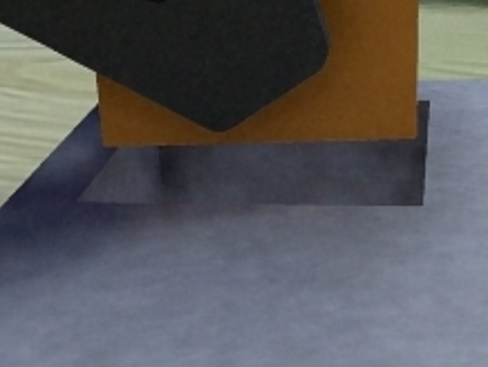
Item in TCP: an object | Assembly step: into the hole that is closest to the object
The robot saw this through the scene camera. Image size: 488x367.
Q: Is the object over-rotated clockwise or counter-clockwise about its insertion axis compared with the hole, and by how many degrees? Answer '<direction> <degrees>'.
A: counter-clockwise 7
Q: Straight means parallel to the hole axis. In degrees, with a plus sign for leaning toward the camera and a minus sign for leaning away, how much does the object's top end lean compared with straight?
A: +6°
